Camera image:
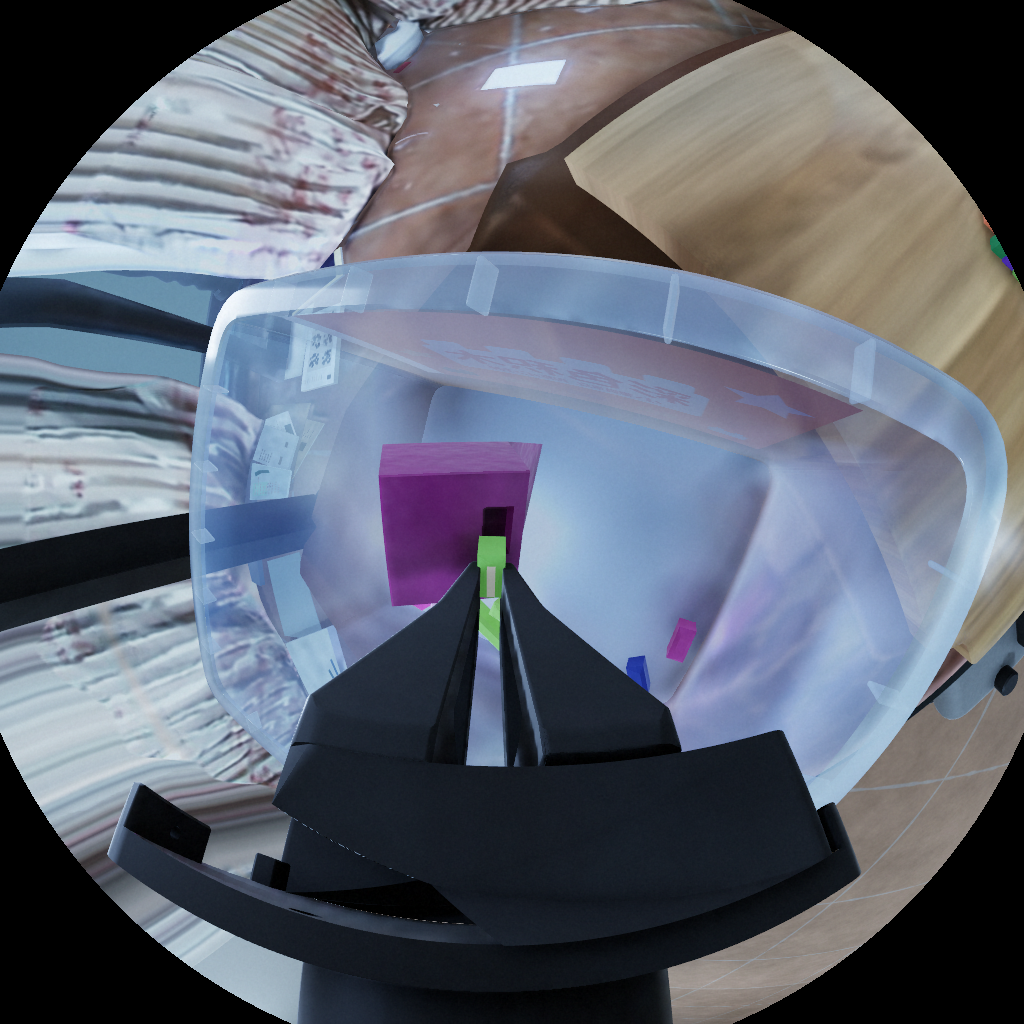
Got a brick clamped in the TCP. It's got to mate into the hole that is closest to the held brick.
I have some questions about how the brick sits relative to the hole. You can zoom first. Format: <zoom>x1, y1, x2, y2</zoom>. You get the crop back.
<zoom>410, 470, 570, 630</zoom>
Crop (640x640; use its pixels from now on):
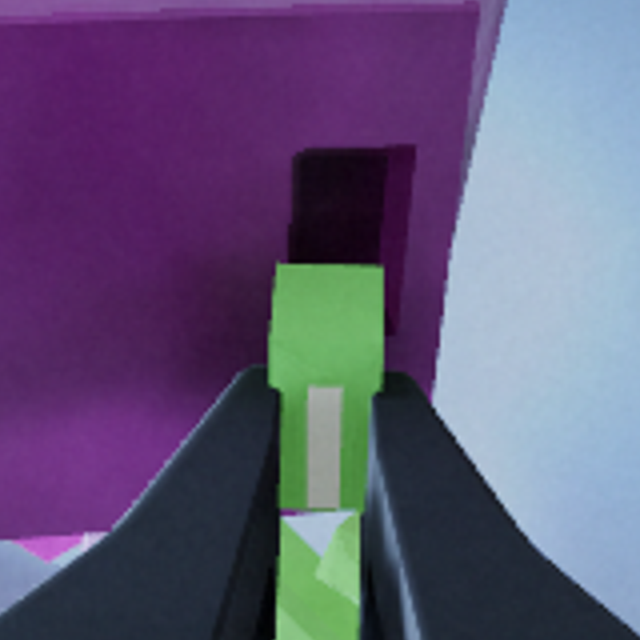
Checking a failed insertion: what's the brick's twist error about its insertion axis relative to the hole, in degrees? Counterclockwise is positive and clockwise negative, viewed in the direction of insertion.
3°
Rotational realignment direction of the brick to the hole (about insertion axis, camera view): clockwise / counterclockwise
clockwise
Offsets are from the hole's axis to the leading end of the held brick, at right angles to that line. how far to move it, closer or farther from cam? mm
closer, 6 mm
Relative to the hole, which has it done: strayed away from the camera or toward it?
away
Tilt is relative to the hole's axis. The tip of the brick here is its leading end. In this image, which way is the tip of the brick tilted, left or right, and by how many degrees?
Right, 13 degrees
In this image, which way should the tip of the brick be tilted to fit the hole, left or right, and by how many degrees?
Left, 13 degrees
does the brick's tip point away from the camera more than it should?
yes
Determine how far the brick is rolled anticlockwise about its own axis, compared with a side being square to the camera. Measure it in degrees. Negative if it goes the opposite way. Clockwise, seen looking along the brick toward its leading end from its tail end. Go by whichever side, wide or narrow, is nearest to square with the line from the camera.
1
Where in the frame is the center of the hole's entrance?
(348, 247)
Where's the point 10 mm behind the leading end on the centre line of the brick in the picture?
(324, 432)
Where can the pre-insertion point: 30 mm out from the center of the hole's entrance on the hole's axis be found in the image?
(457, 498)
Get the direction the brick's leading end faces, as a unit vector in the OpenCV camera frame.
[-0.02, -0.50, 0.87]
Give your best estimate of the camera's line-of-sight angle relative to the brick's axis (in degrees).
37
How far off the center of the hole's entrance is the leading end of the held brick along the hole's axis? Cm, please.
0.4 cm
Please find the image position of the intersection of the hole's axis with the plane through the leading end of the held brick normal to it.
(360, 274)
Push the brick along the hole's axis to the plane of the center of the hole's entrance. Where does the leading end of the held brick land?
(317, 322)
